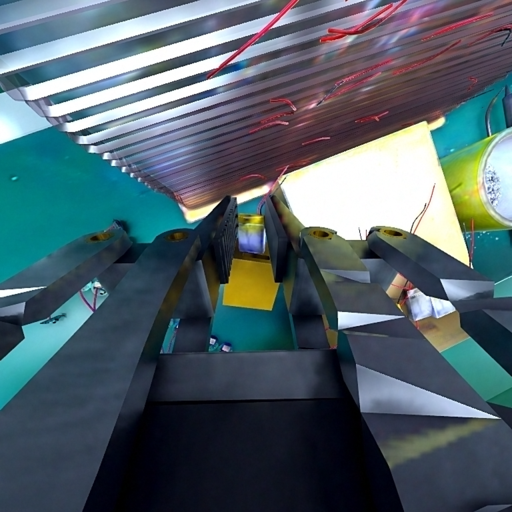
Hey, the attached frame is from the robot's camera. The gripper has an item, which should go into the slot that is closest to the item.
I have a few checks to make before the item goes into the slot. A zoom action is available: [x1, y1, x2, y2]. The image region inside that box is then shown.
[170, 120, 320, 270]
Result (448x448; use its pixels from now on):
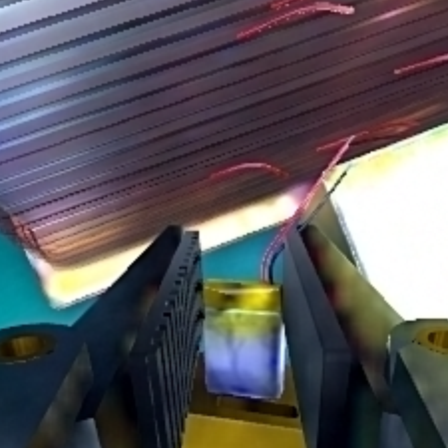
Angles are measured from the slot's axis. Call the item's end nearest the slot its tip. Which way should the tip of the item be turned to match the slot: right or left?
Left
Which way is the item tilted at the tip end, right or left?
Right
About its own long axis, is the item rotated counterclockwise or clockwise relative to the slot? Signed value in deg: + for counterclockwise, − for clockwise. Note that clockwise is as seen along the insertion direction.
-14
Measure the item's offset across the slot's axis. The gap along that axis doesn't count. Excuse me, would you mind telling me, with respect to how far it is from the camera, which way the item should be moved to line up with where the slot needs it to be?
Nearer the camera
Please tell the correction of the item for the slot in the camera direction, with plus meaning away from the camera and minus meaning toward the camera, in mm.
-3.2 mm
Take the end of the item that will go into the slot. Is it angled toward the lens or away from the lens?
Away from the lens
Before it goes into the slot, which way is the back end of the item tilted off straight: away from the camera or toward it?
The back end is tilted 2° toward the camera.
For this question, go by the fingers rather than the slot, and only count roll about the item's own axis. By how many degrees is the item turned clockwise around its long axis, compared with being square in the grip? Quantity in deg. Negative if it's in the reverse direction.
15
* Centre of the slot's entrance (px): [257, 406]
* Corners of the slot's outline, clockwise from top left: [217, 394], [296, 406], [299, 419], [215, 407]
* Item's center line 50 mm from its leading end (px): [240, 183]
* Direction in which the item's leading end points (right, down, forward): [0.01, 0.88, 0.48]
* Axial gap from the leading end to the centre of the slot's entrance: 1.7 mm
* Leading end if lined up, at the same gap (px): [258, 400]
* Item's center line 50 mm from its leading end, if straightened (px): [281, 187]
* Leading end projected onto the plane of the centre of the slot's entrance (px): [243, 398]
